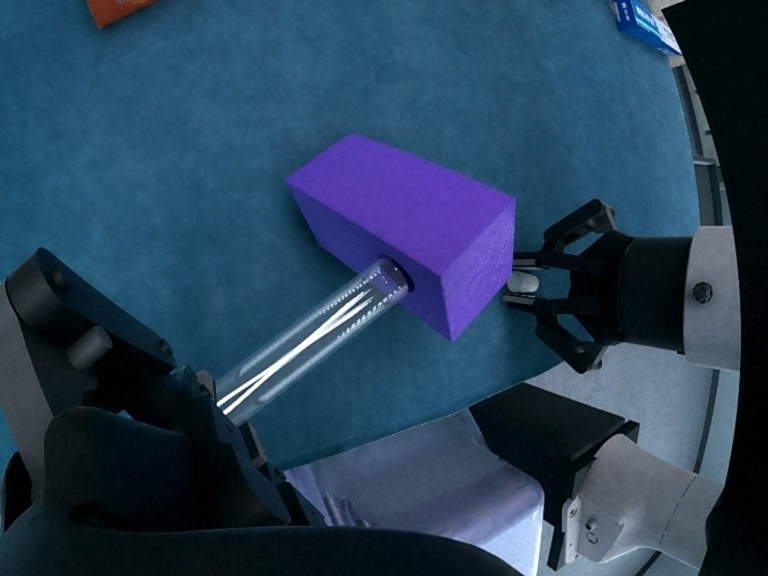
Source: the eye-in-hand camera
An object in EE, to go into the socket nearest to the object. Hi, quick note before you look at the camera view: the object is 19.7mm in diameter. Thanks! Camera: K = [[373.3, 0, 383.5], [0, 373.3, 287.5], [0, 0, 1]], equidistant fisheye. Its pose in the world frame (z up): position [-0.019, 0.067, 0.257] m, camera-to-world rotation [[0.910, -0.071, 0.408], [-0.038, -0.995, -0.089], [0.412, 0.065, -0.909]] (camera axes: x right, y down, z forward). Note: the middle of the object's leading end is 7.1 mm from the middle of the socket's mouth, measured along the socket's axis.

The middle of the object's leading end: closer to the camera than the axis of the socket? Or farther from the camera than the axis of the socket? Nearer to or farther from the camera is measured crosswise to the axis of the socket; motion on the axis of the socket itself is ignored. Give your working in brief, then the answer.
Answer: Leading end at (393, 276), socket at (396, 273)
Gap along the axis ≈ 7.1 mm
Pushed straight in, it lands at (404, 266)
Its miss has a component of 10.2 px closer to the camera
Scale that way ≈ 0.71 px/mm
Offset = 10.2 / 0.71 = 14.4 mm
So: closer
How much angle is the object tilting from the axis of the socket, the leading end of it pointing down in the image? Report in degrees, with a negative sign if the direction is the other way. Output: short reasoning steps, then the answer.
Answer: Leading end at (393, 276)
50 mm back along its center line: (303, 345)
If it were straight, that would be at (310, 355)
The difference has a component of 11.6 px up in the image
At about 2.42 px/mm, that's 11.6 / 2.42 = 4.8 mm
Its tail end leans asin(4.8 / 50) = 6° that way, so its leading end points down in the image
So: 6
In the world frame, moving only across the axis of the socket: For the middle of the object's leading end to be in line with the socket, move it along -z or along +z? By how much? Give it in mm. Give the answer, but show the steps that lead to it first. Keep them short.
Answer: Move down in the image ≈ -0.3 mm, along [0.57, -0.75, 0.32]
Move farther from the camera ≈ 14.4 mm, along [0.20, -0.26, -0.95]
z: -0.3 × 0.32 + 14.4 × -0.95 = -13.8 mm
So: -z, 13.8 mm
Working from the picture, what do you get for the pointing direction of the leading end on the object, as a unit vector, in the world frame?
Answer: [0.86, 0.51, -0.05]
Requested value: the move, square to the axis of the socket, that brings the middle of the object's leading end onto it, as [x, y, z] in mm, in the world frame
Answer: [2.7, -3.5, -13.7]
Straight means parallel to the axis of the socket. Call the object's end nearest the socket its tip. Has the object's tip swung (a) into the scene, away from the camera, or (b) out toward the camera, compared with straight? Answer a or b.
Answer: a
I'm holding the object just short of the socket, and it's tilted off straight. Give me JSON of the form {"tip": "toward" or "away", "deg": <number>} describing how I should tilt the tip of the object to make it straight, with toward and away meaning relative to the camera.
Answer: {"tip": "toward", "deg": 5}
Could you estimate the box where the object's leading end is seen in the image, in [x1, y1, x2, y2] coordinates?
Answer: [378, 258, 408, 294]
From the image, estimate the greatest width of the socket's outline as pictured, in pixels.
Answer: 51 px
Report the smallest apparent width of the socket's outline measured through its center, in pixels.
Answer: 16 px
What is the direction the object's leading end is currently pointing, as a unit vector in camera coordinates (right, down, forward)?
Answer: [0.74, -0.57, 0.35]
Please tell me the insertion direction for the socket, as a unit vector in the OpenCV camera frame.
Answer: [0.70, -0.66, 0.27]
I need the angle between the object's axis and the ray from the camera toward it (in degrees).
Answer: 67 degrees
